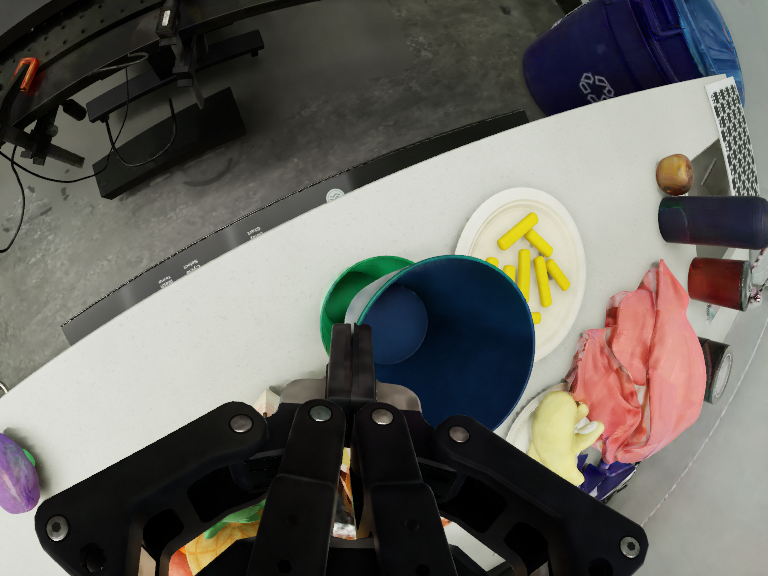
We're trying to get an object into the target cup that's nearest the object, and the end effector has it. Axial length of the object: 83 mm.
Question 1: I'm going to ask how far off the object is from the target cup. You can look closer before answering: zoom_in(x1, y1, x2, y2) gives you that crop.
zoom_in(240, 210, 520, 490)
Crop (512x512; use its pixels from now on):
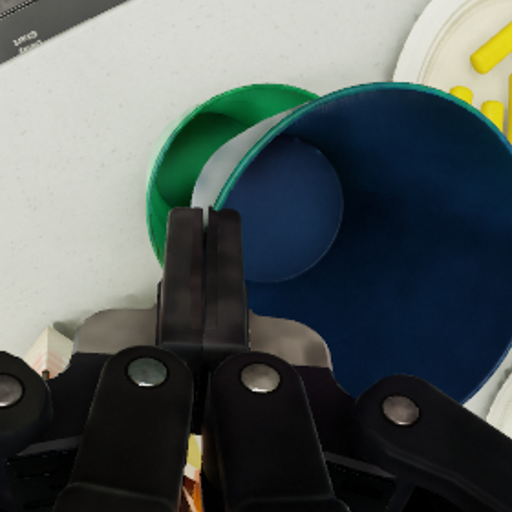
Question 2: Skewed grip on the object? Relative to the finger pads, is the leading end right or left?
Left
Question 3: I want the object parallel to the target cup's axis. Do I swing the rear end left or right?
Right
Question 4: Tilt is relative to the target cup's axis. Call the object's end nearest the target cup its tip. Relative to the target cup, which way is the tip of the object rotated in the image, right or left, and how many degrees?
Right, 2 degrees
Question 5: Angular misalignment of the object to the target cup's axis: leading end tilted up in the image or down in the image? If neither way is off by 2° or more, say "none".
Down
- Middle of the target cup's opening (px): (267, 205)
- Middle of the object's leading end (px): (270, 208)
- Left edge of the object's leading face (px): (190, 213)
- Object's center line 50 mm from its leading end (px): (329, 243)
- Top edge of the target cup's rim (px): (267, 87)
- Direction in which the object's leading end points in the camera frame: [-0.28, -0.08, 0.96]
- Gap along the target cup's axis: 3.6 mm
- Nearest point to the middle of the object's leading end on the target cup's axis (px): (271, 208)
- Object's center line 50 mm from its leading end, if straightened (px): (337, 250)
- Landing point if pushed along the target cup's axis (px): (266, 205)
